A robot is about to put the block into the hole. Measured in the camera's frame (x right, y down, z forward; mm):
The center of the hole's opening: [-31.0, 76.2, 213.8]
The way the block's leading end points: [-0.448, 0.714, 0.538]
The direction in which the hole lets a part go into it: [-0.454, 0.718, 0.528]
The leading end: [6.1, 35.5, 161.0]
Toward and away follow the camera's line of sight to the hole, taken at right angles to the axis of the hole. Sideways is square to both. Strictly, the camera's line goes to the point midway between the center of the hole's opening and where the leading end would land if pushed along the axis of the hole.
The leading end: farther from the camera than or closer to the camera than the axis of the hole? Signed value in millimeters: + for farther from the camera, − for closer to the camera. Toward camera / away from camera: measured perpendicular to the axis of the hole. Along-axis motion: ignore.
-15
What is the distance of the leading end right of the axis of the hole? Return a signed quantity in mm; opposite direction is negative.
12
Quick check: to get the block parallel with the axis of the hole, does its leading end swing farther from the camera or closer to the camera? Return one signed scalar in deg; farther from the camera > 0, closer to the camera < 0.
-1
